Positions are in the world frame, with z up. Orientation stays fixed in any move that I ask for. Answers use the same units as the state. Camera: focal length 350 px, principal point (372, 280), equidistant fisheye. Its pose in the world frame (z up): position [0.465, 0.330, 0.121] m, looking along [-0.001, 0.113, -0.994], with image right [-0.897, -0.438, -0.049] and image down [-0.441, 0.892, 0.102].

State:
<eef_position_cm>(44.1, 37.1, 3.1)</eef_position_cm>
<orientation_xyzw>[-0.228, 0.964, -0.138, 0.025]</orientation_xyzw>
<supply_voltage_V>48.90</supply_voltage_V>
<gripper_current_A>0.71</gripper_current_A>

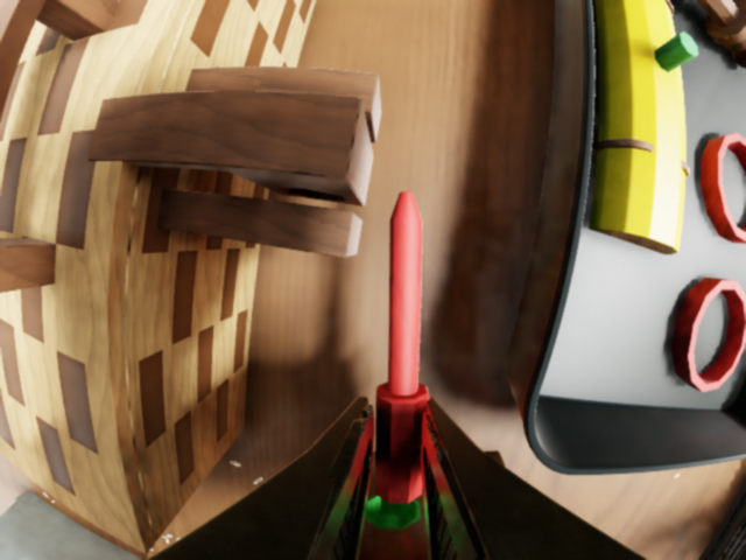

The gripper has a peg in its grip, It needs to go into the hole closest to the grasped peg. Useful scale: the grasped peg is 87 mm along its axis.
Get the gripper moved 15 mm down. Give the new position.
(44.1, 37.1, 1.6)

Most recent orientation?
[-0.228, 0.964, -0.138, 0.025]
